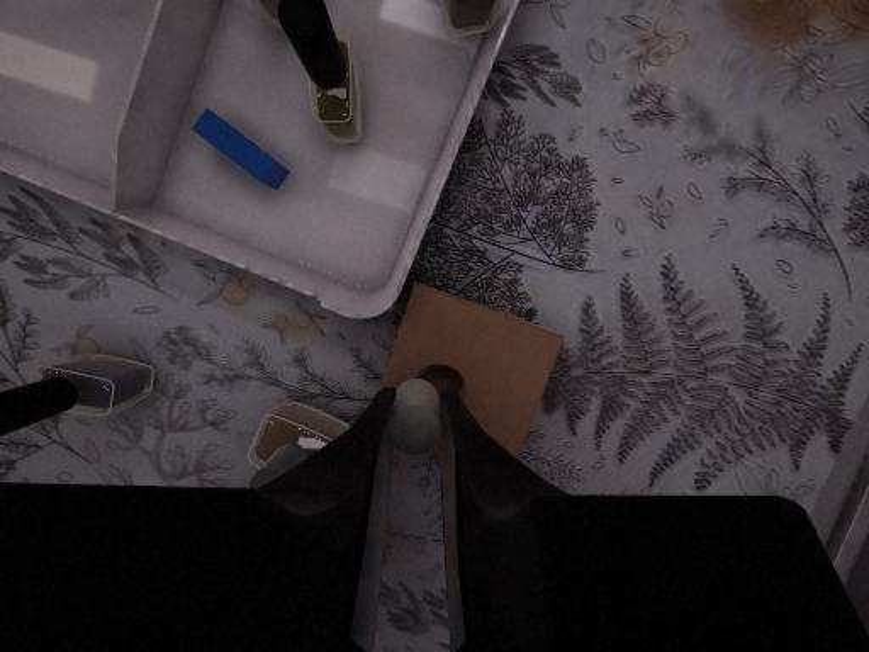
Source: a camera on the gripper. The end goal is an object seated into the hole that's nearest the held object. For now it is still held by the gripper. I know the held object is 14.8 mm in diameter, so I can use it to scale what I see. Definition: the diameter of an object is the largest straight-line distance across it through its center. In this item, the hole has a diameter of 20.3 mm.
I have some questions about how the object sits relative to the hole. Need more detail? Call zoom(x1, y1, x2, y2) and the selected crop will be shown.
zoom(330, 330, 510, 510)
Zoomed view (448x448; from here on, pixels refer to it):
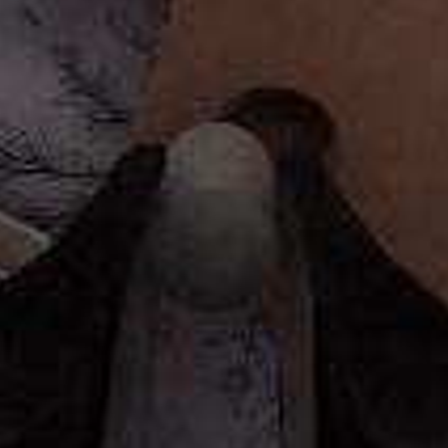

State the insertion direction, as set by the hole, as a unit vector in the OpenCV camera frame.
[-0.03, -0.12, 0.99]

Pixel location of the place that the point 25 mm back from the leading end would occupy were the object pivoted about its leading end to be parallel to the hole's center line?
(215, 238)

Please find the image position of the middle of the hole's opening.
(272, 153)

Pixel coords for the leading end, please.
(216, 176)

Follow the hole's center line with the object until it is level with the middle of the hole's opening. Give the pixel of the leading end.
(217, 139)

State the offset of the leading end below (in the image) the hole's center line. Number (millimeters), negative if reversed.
-2.2

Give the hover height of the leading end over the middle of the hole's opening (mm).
20.0 mm

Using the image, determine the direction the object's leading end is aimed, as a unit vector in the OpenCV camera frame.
[-0.02, -0.12, 0.99]

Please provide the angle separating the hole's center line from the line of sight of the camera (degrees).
15°

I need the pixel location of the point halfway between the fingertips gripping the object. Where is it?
(214, 130)
